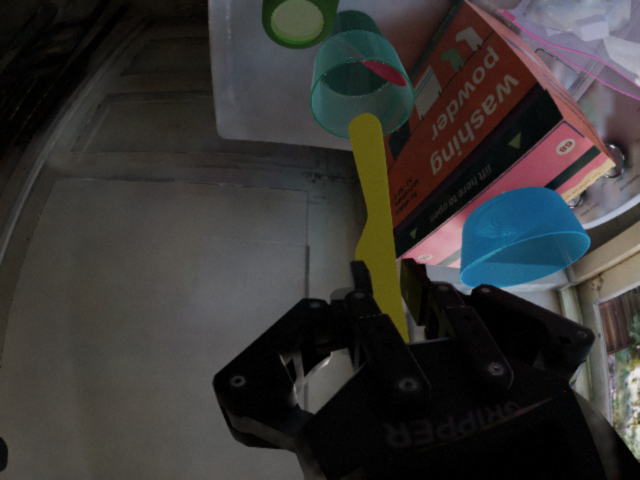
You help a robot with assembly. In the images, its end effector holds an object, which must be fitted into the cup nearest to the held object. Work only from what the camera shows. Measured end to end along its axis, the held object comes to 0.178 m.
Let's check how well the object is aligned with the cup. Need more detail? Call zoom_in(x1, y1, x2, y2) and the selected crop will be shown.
zoom_in(270, 20, 450, 200)
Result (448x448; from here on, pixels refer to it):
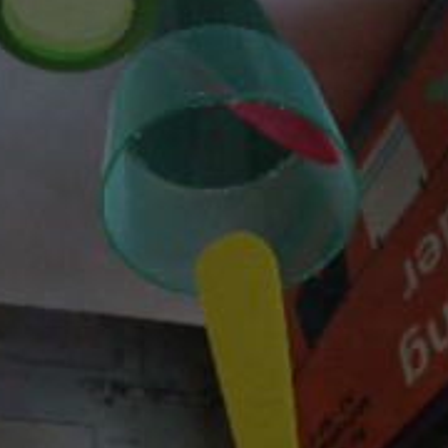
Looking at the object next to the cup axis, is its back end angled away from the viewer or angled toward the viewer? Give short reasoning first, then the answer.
Leading end at x=235, y=233
50 mm back along its center line: x=253, y=354
If it were straight, that would be at x=252, y=347
The difference has a component of 7.3 px away from the viewer
At about 2.38 px/mm, that's 7.3 / 2.38 = 3.1 mm
Its back end leans asin(3.1 / 50) = 4° that way, so its leading end points toward the viewer
=> Away
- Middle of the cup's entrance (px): x=231, y=207
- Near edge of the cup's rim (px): x=212, y=101
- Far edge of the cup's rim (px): x=244, y=294
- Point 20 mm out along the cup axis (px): x=237, y=245
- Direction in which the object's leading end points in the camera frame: [-0.02, -0.91, 0.41]
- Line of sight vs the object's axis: 43°
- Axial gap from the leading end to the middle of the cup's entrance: 14.3 mm
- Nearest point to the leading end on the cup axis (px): x=235, y=234
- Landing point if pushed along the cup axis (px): x=231, y=207
